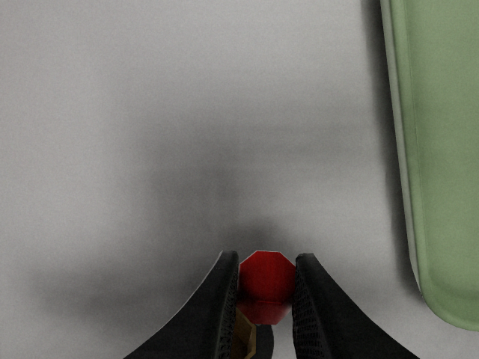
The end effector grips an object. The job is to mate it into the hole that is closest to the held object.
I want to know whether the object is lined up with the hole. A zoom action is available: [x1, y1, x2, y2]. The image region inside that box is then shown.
[160, 139, 380, 359]
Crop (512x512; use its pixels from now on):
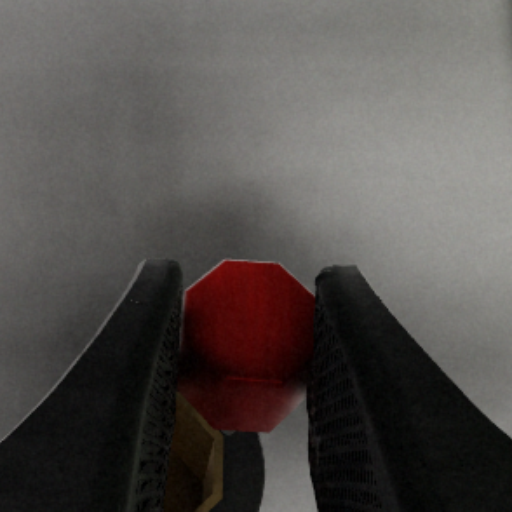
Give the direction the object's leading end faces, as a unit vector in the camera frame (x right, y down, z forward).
[-0.05, 0.67, 0.74]
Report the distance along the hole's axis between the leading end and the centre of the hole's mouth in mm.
14.5 mm
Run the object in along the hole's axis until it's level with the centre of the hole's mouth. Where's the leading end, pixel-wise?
(218, 464)
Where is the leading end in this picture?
(227, 428)
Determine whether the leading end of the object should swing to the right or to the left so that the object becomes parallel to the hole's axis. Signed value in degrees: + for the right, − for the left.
-1
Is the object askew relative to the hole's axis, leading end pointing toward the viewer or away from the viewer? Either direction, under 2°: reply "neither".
neither
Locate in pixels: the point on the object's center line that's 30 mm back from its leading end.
(249, 334)
